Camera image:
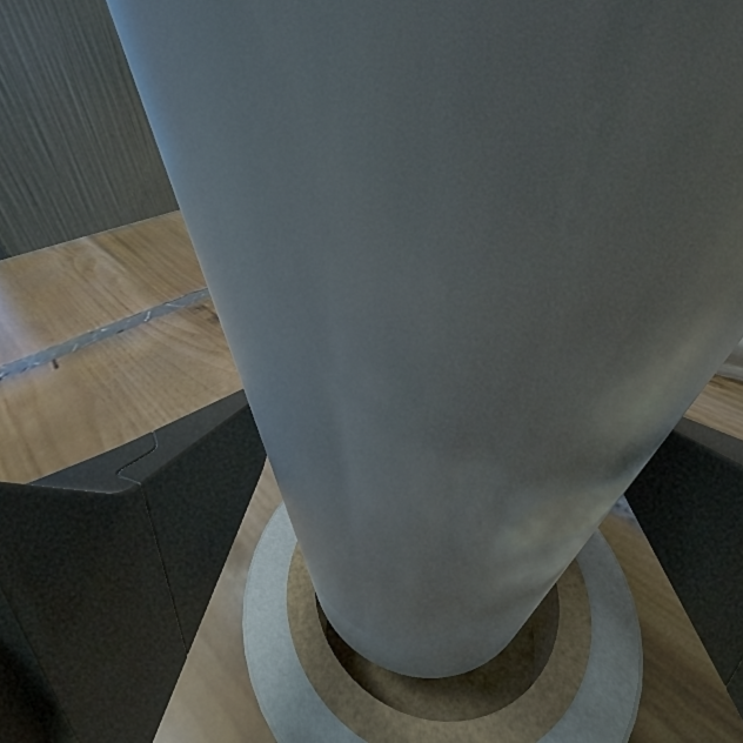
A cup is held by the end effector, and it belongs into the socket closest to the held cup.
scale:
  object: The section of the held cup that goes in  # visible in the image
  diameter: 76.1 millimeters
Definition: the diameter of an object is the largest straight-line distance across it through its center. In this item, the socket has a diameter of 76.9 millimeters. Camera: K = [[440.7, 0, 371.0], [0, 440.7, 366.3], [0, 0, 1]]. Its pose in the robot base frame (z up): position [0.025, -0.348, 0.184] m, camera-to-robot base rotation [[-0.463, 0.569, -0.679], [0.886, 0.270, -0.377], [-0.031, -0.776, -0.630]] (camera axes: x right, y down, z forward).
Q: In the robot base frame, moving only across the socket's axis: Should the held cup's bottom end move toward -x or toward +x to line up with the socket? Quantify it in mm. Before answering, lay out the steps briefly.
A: Move to the right ≈ 5.2 mm, along [-0.29, 0.96, 0.00]
Move away from the viewer ≈ -5.2 mm, along [-0.96, -0.29, 0.00]
x: 5.2 × -0.29 + -5.2 × -0.96 = 3.5 mm
Final answer: 3.5 mm +x
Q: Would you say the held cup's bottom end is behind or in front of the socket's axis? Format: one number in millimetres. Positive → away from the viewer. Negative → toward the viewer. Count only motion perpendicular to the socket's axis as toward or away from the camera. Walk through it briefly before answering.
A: Leading end at (419, 553), socket at (433, 572)
Gap along the axis ≈ 1.0 mm
Pushed straight in, it lands at (419, 555)
Its miss has a component of 15.3 px away from the viewer
Scale that way ≈ 2.93 px/mm
Offset = 15.3 / 2.93 = 5.2 mm
Final answer: 5.2
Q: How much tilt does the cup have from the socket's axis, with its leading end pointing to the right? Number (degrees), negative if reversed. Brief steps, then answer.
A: Leading end at (419, 553)
50 mm back along its center line: (431, 456)
If it were straight, that would be at (426, 456)
The difference has a component of 4.7 px to the right
At about 3.85 px/mm, that's 4.7 / 3.85 = 1.2 mm
Its rear end leans asin(1.2 / 50) = 1° that way, so its leading end points to the left
Final answer: -1
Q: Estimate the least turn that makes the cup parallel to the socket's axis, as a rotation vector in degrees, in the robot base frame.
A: [1, 1, 0]
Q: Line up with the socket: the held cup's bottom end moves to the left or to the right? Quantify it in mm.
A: 5.2 mm right
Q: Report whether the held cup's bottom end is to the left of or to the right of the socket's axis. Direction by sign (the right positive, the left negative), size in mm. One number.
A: -5.2
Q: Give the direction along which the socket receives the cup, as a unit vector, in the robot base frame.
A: [0.00, 0.00, -1.00]
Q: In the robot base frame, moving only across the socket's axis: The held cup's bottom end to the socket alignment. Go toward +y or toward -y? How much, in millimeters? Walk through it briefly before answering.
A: Move to the right ≈ 5.2 mm, along [-0.29, 0.96, 0.00]
Move away from the viewer ≈ -5.2 mm, along [-0.96, -0.29, 0.00]
y: 5.2 × 0.96 + -5.2 × -0.29 = 6.5 mm
Final answer: 6.5 mm +y
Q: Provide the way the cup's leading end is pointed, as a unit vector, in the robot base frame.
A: [0.01, -0.02, -1.00]
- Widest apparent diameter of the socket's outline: 257 px
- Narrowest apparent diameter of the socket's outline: 232 px
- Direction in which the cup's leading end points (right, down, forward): [0.01, 0.78, 0.63]
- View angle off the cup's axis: 28°
